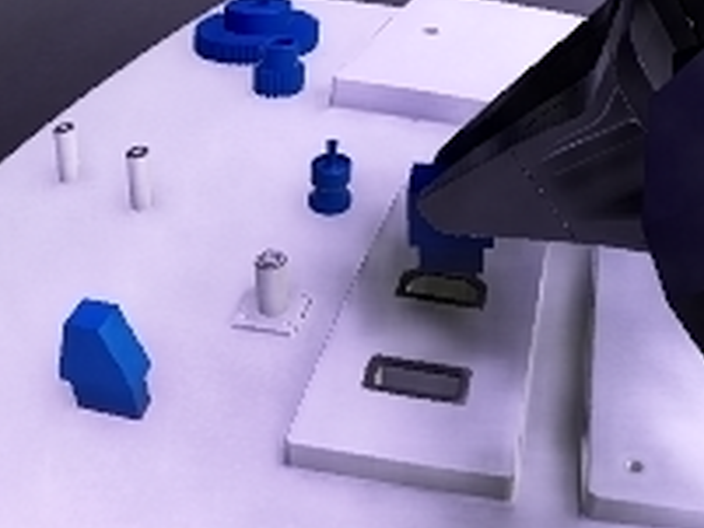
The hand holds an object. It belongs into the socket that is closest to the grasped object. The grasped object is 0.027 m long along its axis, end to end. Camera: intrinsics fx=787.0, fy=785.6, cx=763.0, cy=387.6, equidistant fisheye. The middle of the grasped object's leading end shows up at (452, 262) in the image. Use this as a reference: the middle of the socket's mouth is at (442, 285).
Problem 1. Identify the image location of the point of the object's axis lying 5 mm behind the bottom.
(452, 248)

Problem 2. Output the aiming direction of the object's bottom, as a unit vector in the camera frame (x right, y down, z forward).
[-0.28, 0.63, 0.73]

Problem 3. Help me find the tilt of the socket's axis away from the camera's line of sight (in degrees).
55°

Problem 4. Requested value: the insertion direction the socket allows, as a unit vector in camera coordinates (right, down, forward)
[-0.32, 0.73, 0.60]

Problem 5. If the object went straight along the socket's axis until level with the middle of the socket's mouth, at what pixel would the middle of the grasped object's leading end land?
(449, 289)

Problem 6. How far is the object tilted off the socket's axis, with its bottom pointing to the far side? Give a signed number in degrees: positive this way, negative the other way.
9

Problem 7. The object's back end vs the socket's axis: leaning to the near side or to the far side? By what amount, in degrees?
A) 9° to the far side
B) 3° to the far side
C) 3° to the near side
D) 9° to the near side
D

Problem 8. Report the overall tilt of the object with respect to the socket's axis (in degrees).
10°
